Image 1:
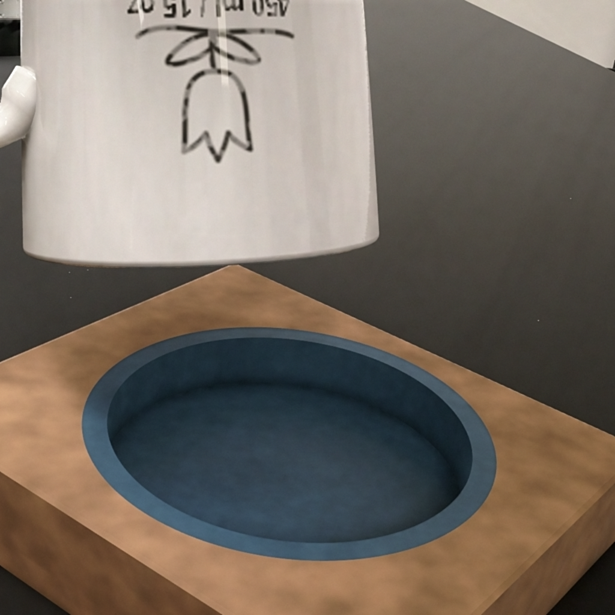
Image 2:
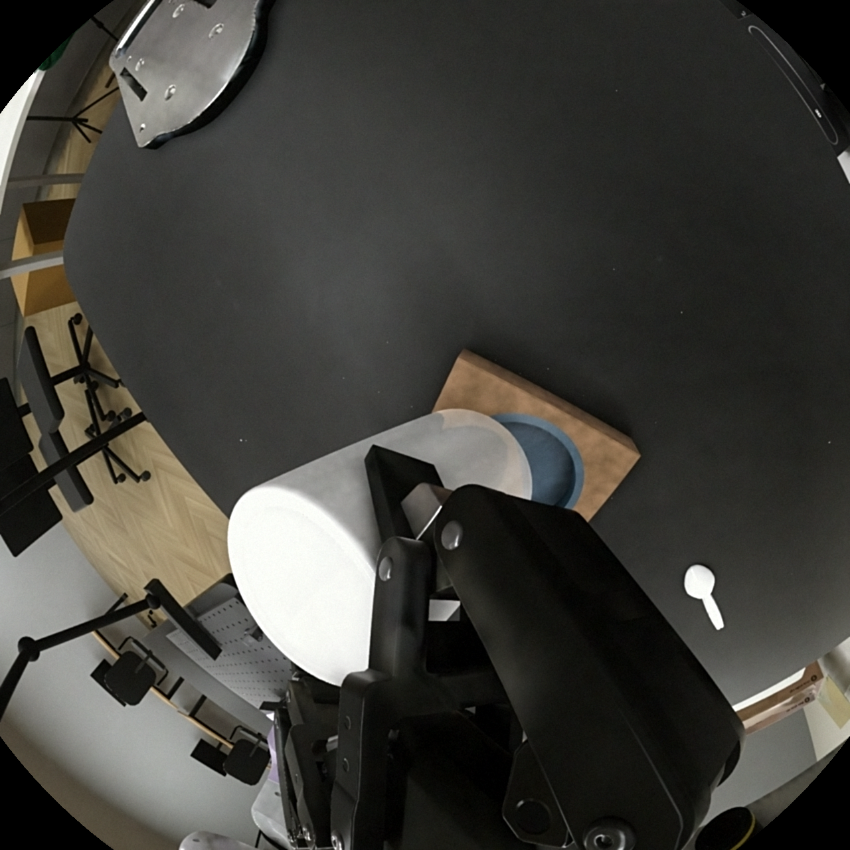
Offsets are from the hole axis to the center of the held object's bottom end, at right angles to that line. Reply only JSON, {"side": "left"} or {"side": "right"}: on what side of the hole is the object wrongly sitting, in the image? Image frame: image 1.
{"side": "left"}
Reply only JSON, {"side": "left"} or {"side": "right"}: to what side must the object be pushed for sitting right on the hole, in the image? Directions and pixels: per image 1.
{"side": "right"}
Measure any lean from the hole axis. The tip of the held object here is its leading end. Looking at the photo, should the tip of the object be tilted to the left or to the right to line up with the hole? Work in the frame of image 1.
To the left.
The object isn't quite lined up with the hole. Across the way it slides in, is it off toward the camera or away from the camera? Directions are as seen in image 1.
away
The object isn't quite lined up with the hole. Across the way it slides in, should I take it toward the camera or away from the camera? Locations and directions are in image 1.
toward
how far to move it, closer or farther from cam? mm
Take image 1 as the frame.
closer, 24 mm
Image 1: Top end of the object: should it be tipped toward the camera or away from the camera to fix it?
toward
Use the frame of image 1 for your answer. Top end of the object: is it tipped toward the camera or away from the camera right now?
away
